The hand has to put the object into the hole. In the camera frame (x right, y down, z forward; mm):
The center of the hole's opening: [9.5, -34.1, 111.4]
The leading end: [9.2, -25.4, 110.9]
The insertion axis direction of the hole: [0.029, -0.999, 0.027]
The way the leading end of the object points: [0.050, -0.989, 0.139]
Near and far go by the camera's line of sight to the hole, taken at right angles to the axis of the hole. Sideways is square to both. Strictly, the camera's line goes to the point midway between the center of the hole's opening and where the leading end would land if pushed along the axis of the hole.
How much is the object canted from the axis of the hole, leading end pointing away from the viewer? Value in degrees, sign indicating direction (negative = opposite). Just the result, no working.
6.5

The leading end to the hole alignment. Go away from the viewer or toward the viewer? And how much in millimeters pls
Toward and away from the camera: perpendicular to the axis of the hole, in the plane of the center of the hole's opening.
Away, 0.3 mm

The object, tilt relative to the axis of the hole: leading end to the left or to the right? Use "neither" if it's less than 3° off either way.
neither
